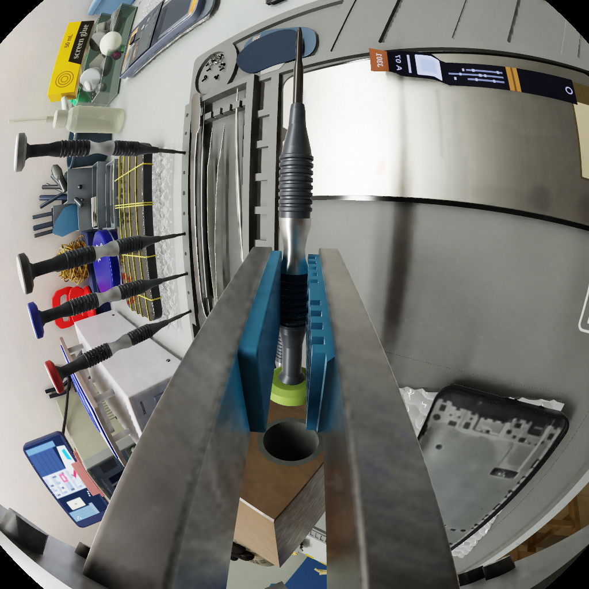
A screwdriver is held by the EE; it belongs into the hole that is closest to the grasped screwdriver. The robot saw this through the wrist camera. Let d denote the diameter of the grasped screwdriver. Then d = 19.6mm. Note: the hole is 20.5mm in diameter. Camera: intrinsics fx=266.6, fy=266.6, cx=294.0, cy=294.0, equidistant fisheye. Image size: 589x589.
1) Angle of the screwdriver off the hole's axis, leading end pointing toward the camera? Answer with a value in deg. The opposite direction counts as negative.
-1

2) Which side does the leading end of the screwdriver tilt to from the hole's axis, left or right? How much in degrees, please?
left, 1°

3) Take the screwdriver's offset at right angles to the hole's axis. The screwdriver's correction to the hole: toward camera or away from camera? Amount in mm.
Toward camera, 8.7 mm.

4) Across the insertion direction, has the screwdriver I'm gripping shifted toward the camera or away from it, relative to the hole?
It has shifted away from the camera.
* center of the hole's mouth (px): [290, 439]
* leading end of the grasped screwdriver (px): [291, 389]
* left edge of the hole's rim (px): [263, 439]
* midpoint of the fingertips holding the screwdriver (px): [294, 282]
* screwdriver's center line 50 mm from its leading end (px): [294, 248]
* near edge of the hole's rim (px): [290, 461]
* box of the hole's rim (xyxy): [263, 421, 318, 460]
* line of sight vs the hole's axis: 41°
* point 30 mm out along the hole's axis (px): [291, 375]
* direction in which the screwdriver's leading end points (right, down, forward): [-0.02, 0.95, 0.31]
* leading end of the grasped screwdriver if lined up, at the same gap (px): [291, 405]
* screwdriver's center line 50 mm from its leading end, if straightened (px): [292, 247]
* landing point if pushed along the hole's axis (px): [291, 423]
